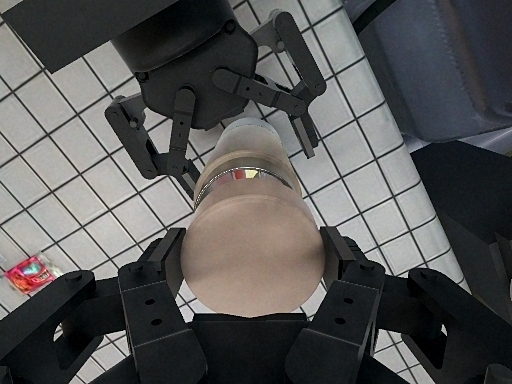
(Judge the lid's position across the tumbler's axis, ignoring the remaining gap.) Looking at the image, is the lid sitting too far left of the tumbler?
No
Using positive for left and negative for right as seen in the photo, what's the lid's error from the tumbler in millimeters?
-3.1 mm
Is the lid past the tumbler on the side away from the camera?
Yes
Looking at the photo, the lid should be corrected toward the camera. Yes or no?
Yes
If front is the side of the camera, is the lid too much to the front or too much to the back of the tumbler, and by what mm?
Too much to the back, 6.8 mm.
